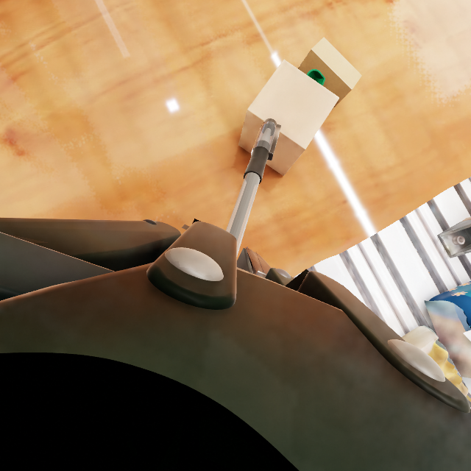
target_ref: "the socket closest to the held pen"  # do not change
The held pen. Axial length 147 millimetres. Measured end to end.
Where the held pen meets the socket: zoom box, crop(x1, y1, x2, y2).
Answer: crop(210, 10, 360, 160)
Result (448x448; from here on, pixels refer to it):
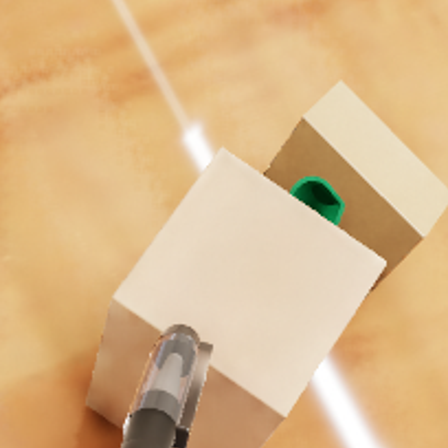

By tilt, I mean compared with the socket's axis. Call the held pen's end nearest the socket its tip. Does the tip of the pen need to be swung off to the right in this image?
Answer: Yes.

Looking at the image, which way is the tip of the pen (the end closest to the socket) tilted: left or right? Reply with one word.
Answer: left

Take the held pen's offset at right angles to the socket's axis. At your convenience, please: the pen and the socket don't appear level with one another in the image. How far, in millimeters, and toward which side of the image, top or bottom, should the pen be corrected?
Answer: Toward the bottom, 7.3 mm

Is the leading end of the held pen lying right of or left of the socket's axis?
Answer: Right

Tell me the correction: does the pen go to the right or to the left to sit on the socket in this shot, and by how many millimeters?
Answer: To the left, 3.2 millimeters

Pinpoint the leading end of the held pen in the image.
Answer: [185, 345]

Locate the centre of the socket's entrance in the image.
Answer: [315, 205]

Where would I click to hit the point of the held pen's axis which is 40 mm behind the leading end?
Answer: [156, 433]

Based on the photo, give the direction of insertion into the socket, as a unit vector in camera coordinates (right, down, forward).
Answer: [0.52, -0.70, 0.49]

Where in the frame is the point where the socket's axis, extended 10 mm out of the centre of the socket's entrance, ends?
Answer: [304, 218]

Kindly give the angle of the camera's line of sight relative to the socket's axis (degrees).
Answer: 28°

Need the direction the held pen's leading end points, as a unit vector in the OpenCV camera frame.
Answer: [0.24, -0.75, 0.61]

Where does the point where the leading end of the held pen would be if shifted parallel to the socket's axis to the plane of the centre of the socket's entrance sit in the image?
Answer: [330, 183]

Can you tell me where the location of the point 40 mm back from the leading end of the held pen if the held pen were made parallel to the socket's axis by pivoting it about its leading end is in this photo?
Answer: [107, 430]
